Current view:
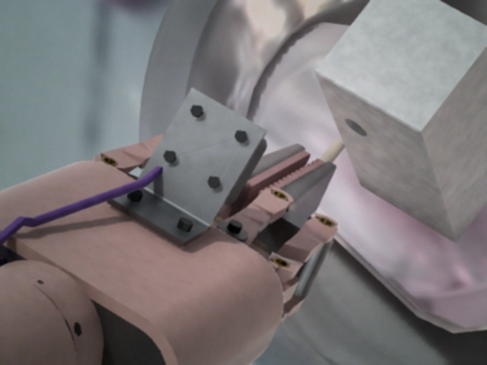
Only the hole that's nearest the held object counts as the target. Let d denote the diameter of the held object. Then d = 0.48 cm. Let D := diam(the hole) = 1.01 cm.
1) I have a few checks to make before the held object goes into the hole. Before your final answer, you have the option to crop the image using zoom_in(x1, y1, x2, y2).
zoom_in(290, 90, 390, 190)
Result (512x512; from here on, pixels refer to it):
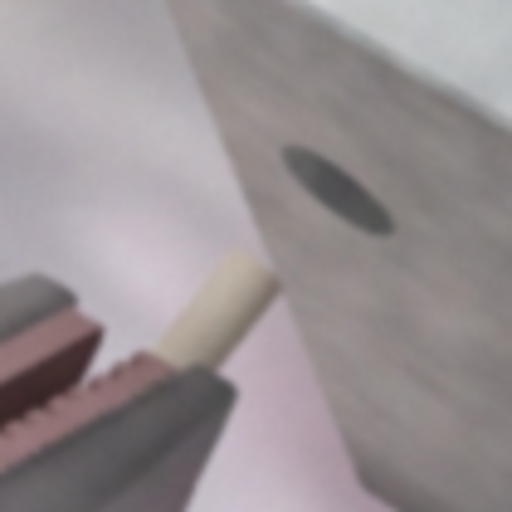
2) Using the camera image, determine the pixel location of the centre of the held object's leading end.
[256, 270]
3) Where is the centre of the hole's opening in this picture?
[337, 190]
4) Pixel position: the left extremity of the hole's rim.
[281, 147]
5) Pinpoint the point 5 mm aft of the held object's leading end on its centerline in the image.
[215, 322]
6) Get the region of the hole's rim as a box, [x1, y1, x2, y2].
[280, 144, 394, 236]
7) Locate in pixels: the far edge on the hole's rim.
[325, 206]
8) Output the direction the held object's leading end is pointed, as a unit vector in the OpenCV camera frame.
[0.61, -0.76, 0.22]
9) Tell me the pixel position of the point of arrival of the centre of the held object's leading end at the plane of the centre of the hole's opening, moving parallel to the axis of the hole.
[304, 208]
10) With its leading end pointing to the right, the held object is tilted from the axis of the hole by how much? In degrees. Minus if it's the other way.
0
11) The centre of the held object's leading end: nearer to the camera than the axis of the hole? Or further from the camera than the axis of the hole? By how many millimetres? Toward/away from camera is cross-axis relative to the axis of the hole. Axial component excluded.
Further, 8.8 mm
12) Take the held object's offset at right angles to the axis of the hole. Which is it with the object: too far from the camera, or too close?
Too far from the camera, 8.8 mm.
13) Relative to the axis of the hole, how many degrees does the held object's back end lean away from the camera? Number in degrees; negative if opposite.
0
